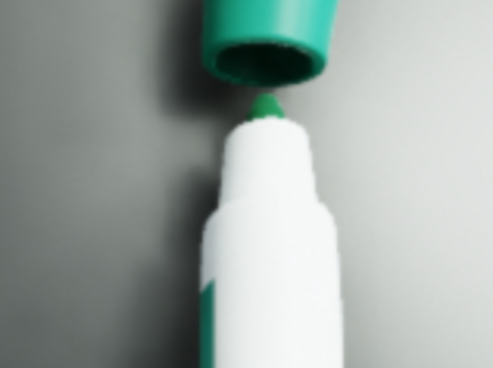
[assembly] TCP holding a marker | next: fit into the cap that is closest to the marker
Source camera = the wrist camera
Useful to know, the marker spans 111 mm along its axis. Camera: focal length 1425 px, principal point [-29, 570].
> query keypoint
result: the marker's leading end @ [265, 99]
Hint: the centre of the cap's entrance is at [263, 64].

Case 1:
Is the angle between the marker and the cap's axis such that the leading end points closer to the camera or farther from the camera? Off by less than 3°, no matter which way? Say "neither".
Farther

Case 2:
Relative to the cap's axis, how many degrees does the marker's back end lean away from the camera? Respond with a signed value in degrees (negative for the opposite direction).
-17
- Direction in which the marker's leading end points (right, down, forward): [0.05, -0.94, 0.34]

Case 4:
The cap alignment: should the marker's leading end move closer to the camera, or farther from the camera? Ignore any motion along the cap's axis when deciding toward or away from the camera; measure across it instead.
Closer
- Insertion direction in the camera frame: [0.14, -0.99, 0.05]
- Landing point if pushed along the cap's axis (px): [267, 80]
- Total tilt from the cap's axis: 18°
